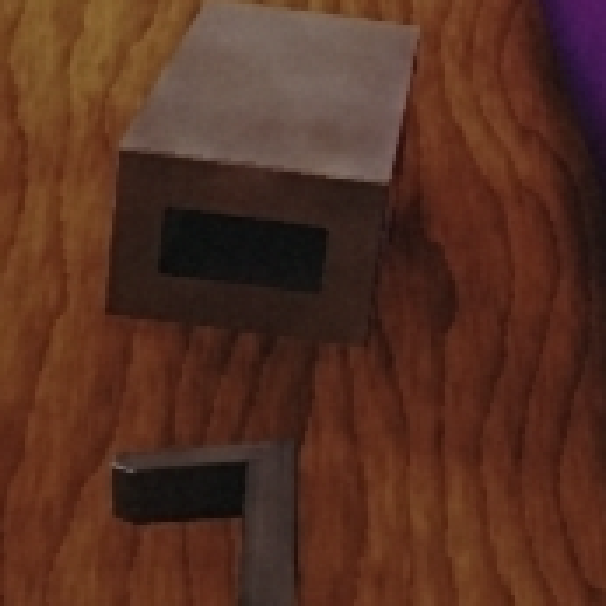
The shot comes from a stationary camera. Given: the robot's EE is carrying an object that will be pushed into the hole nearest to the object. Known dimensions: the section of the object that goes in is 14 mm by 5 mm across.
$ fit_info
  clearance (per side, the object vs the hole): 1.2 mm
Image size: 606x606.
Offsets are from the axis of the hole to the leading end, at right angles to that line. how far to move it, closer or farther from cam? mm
farther, 3 mm
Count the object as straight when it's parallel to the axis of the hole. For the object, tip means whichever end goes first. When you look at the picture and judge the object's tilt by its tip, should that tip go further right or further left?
The tip should go further right.
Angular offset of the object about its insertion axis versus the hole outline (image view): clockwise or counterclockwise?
counterclockwise
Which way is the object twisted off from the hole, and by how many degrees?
Counterclockwise, 5°
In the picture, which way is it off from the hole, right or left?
right
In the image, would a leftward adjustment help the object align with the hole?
Yes
